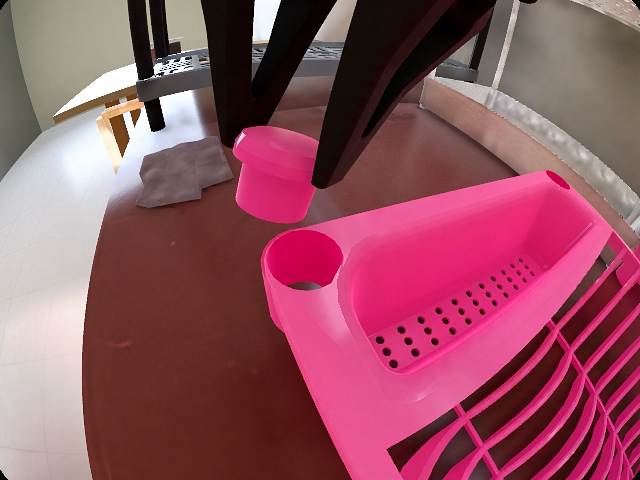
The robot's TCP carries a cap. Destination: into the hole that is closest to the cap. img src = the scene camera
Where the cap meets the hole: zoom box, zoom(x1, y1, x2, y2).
zoom(130, 60, 400, 330)
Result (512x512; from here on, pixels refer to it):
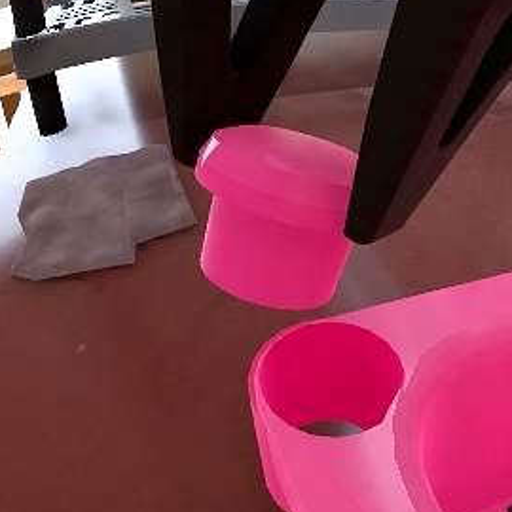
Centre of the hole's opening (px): (332,374)
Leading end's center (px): (267,273)
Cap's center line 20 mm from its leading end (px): (303,154)
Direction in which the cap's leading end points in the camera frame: [-0.32, 0.82, 0.47]
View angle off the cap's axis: 66°
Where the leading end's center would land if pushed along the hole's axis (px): (271,326)
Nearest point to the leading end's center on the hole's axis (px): (334,321)
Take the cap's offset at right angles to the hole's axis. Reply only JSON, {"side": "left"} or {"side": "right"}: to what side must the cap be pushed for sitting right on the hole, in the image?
{"side": "right"}
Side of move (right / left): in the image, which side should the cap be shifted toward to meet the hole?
Right
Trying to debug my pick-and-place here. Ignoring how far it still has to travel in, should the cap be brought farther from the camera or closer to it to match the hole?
Closer
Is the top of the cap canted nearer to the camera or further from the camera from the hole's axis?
Further
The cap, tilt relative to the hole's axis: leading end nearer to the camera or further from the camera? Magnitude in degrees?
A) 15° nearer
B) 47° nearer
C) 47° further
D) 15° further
A
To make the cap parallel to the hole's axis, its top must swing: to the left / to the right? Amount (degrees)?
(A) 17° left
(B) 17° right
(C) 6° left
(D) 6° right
A
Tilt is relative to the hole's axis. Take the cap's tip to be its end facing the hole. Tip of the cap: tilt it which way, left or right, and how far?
17° to the right
